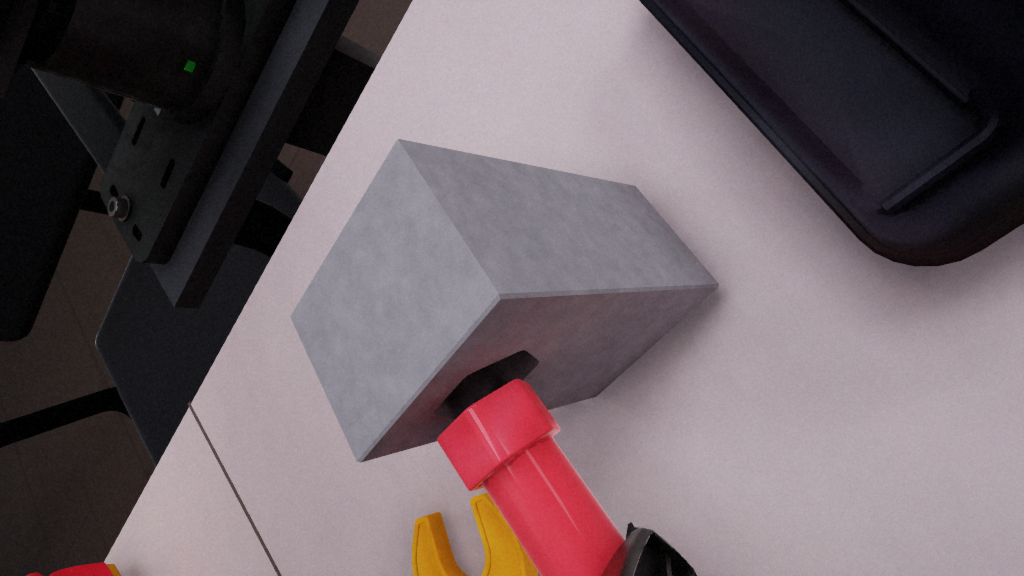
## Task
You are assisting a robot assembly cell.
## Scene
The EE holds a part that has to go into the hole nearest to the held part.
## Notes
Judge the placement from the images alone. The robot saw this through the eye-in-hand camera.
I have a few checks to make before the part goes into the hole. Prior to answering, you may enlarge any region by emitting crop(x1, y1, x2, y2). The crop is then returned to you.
crop(320, 180, 710, 570)
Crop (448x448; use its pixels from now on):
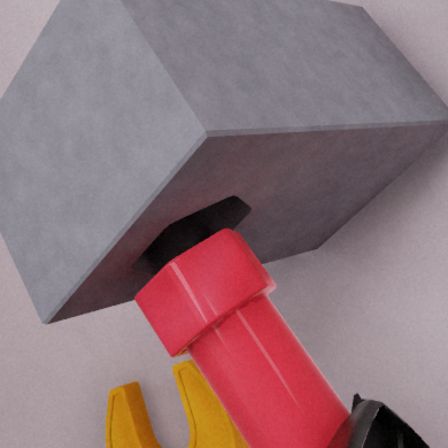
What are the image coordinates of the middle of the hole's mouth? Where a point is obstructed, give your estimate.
(193, 237)
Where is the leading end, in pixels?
(187, 264)
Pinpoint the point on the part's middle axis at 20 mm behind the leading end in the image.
(260, 371)
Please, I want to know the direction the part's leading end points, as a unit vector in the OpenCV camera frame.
[-0.57, -0.76, 0.32]
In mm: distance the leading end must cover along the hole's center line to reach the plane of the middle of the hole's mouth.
3 mm
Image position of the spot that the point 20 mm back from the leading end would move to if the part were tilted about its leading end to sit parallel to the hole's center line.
(252, 375)
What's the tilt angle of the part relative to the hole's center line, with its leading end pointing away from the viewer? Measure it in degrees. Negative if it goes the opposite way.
-5.6
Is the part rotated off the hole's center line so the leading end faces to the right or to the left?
left
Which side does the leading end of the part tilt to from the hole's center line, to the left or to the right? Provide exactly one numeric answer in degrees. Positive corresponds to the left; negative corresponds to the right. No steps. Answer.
+3.7
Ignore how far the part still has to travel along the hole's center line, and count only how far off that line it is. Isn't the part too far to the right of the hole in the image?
No
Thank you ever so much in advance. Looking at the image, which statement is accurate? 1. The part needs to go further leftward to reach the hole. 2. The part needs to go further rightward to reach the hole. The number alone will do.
2
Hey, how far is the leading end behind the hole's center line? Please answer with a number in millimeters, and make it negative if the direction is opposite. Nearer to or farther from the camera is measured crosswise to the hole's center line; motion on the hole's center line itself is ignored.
0
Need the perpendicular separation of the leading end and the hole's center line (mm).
3
